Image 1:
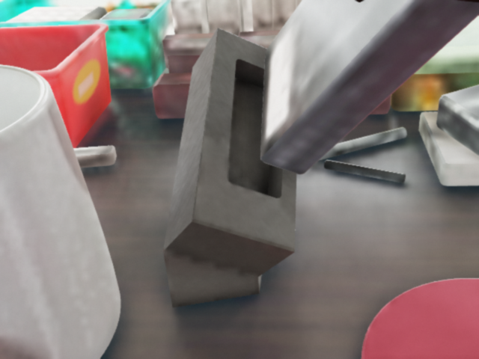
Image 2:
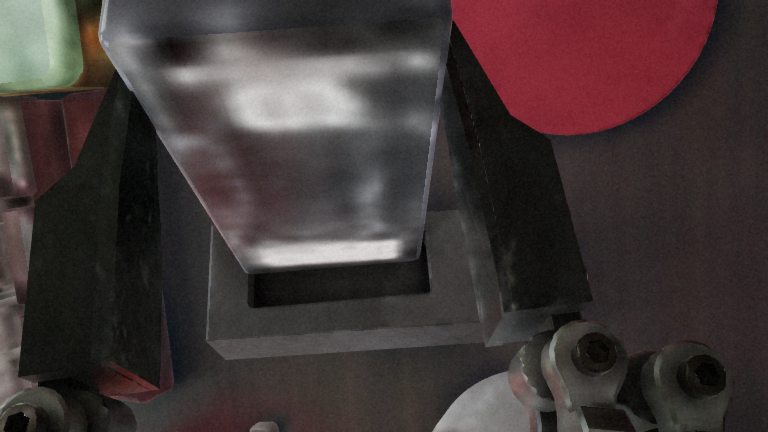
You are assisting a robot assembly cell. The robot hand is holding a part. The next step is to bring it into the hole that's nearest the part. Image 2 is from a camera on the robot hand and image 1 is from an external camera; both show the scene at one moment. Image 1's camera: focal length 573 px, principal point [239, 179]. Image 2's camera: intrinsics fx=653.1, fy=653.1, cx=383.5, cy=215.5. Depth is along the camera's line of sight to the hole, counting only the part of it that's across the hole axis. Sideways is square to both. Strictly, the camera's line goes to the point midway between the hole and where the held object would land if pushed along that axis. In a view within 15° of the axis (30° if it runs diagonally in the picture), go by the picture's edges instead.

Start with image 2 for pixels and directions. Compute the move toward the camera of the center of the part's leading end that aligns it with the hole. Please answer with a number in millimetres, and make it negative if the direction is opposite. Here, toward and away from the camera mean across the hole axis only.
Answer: 4.6

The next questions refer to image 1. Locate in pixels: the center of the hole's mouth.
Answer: [257, 124]

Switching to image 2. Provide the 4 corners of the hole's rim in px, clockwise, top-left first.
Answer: [248, 240], [427, 229], [433, 296], [247, 308]

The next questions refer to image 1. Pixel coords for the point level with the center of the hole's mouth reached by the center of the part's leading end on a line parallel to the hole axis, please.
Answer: [268, 125]

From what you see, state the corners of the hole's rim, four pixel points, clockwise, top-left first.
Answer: [236, 57], [286, 78], [281, 199], [223, 180]

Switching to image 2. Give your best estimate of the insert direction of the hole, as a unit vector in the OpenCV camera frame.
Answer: [0.01, 0.42, 0.91]

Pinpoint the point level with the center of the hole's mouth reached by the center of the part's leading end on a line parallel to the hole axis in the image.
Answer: [334, 255]

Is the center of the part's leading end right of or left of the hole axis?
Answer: left

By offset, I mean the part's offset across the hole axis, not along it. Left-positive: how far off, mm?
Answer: 0.7 mm

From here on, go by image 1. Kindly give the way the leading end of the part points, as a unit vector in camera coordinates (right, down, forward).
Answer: [-0.43, 0.46, 0.78]

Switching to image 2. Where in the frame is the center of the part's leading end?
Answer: [332, 243]

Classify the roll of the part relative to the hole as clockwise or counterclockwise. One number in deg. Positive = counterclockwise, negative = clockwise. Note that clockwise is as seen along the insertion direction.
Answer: 0

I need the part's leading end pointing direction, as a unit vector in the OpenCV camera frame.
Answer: [0.00, 0.40, 0.92]

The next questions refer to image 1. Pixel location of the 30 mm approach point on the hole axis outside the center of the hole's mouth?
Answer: [299, 78]

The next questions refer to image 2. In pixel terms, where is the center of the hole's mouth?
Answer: [339, 267]

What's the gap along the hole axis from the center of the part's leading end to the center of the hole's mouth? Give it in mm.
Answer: 10.1 mm

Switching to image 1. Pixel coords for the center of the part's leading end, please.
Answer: [281, 111]

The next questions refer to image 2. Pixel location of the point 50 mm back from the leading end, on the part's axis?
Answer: [316, 168]

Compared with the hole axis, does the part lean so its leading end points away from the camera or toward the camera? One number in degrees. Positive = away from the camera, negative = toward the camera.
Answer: 1

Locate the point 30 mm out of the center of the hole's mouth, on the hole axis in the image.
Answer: [332, 230]
